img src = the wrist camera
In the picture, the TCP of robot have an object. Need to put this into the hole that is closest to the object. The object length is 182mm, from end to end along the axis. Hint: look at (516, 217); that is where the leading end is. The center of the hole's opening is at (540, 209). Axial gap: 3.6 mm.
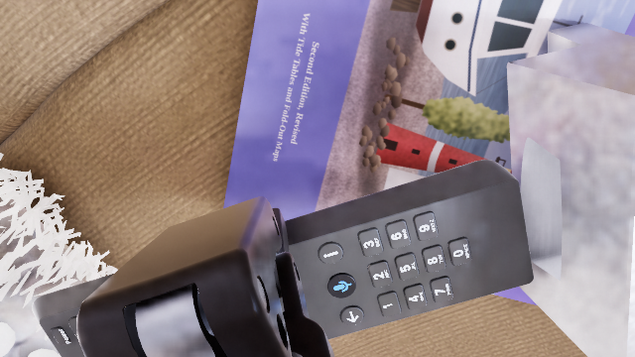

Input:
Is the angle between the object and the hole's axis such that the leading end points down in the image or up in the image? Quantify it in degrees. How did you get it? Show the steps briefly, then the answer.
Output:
Leading end at (516, 217)
50 mm back along its center line: (383, 256)
If it were straight, that would be at (383, 251)
The difference has a component of 4.9 px down in the image
At about 2.82 px/mm, that's 4.9 / 2.82 = 1.7 mm
Its rear end leans asin(1.7 / 50) = 2° that way, so its leading end points up in the image
Final answer: up, 2 degrees
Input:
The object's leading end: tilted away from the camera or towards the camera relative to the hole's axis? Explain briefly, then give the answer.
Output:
Leading end at (516, 217)
50 mm back along its center line: (383, 256)
If it were straight, that would be at (383, 251)
The difference has a component of 3.5 px away from the camera
At about 0.48 px/mm, that's 3.5 / 0.48 = 7.3 mm
Its rear end leans asin(7.3 / 50) = 8° that way, so its leading end points towards the camera
Final answer: towards
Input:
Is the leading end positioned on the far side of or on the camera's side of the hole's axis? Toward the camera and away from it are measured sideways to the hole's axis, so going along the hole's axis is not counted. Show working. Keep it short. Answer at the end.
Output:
Leading end at (516, 217), hole at (540, 209)
Gap along the axis ≈ 3.6 mm
Pushed straight in, it lands at (525, 215)
Its miss has a component of 15.8 px away from the camera
Scale that way ≈ 1.36 px/mm
Offset = 15.8 / 1.36 = 11.6 mm
Final answer: far side
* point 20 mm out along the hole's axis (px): (484, 223)
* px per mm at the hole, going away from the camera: 1.4
